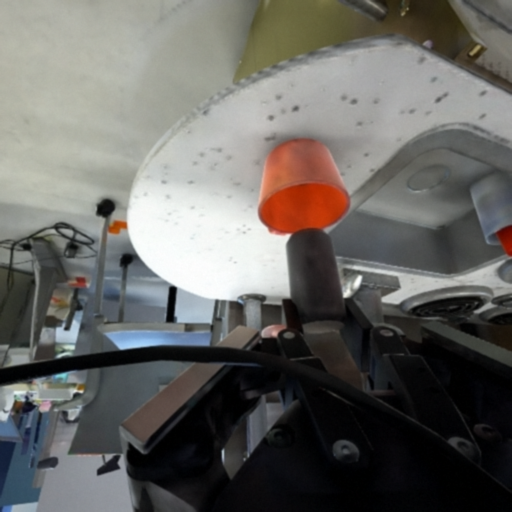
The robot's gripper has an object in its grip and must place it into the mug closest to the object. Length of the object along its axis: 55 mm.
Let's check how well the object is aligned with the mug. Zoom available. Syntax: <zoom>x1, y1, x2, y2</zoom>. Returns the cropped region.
<zoom>180, 150, 400, 370</zoom>
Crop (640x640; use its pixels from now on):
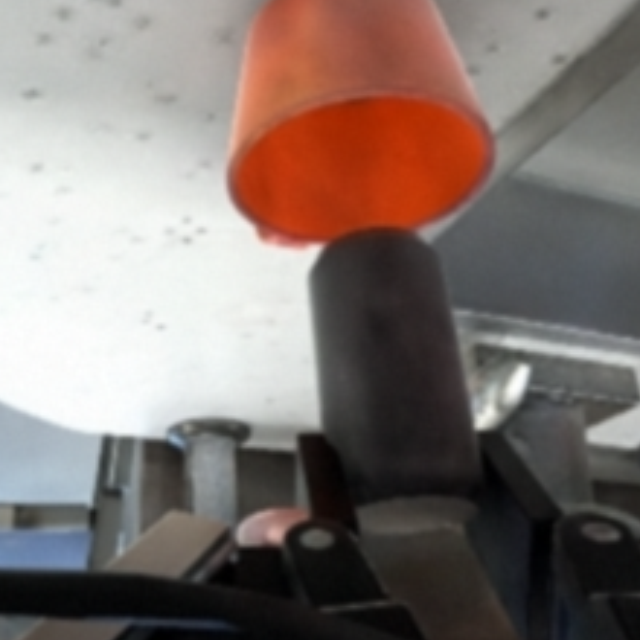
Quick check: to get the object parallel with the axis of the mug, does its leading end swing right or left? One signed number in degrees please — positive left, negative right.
-1.0
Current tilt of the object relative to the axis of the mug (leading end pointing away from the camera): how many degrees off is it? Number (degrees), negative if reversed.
+3.2
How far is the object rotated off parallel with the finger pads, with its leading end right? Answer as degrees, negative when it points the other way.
-1.1
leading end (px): [372, 259]
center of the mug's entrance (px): [359, 179]
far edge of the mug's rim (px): [366, 240]
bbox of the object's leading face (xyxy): [312, 224, 432, 289]
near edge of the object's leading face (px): [368, 225]
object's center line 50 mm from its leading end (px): [405, 491]
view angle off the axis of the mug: 55.7°
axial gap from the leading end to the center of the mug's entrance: 1.8 cm
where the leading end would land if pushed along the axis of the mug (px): [363, 187]
